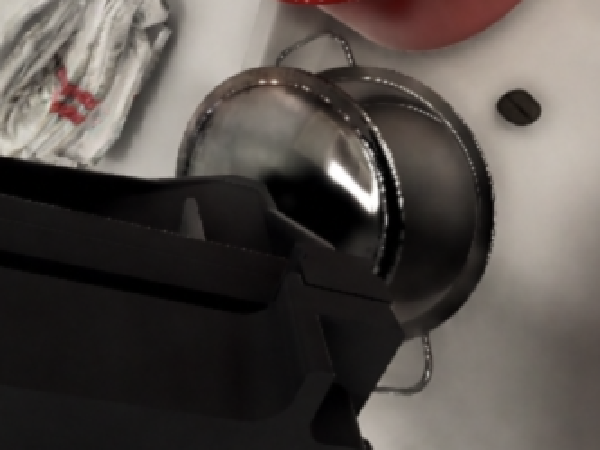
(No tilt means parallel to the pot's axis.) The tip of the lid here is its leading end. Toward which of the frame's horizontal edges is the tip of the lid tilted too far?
Toward the top edge

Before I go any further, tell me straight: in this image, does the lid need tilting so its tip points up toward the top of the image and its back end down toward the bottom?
No

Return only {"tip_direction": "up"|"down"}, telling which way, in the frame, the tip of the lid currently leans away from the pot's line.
{"tip_direction": "up"}

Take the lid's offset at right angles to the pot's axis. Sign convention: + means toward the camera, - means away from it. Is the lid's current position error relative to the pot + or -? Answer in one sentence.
The error is -.

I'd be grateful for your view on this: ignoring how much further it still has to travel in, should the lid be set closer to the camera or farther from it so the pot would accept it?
closer

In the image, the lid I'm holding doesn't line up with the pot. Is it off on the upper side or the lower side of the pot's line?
upper

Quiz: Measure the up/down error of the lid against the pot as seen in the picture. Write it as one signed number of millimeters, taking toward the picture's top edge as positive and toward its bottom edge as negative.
+3 mm

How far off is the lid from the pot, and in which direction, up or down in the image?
3 mm up
